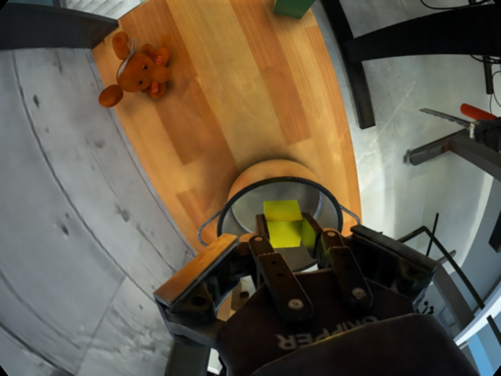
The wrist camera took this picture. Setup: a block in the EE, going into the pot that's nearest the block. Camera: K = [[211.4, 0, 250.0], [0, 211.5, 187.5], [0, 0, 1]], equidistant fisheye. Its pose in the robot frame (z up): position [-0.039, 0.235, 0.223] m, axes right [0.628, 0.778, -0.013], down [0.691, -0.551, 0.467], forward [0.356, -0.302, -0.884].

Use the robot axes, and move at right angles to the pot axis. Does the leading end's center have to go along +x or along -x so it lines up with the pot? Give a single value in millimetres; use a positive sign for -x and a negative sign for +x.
-26
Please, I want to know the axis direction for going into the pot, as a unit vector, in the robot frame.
[0.00, 0.00, -1.00]
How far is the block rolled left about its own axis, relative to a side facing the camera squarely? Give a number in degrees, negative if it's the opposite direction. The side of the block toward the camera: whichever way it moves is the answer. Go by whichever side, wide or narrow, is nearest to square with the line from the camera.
-10
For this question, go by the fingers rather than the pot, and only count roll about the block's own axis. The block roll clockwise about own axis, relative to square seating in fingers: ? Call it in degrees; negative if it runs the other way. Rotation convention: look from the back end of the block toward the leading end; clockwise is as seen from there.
-1
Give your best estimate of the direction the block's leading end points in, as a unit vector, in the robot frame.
[-0.01, 0.01, -1.00]
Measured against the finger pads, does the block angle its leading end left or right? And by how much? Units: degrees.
right, 4°
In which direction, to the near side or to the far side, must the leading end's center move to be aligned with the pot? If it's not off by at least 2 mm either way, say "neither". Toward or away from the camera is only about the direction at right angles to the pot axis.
far side
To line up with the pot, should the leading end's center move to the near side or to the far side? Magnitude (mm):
far side, 30 mm
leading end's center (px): x=279, y=213
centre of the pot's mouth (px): x=281, y=236
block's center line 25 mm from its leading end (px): x=283, y=231
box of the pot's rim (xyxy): [221, 182, 338, 273]
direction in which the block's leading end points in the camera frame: [0.02, -0.48, 0.88]
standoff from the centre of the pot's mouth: 3 mm
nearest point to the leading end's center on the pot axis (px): x=281, y=238
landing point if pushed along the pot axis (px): x=279, y=211
